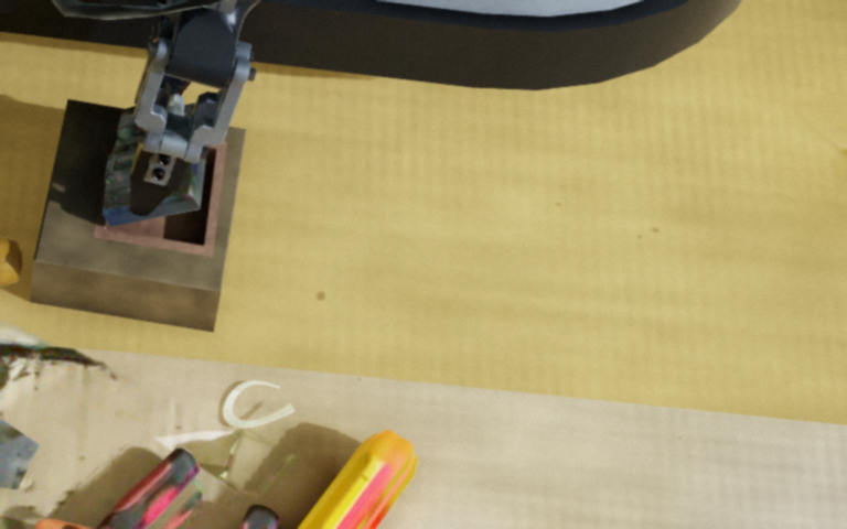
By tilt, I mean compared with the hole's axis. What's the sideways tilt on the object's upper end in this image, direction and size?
Left, 31°
